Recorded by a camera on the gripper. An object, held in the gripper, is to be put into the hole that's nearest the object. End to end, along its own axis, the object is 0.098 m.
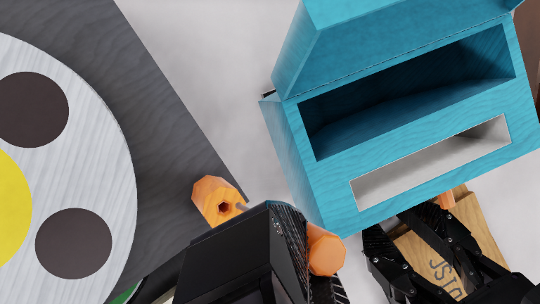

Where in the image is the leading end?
[237, 205]
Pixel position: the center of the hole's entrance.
[224, 208]
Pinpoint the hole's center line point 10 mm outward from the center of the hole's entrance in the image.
[228, 212]
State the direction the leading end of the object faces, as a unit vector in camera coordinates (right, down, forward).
[-0.36, -0.08, 0.93]
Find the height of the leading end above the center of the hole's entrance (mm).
12 mm
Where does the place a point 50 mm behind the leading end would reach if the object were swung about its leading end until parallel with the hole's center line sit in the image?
[263, 228]
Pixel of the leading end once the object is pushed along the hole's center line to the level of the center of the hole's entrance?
[232, 200]
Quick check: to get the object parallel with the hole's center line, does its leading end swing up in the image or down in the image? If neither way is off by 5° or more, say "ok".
ok
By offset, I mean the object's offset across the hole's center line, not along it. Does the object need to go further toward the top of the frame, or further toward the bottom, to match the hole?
Further toward the bottom
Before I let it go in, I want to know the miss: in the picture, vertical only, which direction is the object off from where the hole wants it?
Up
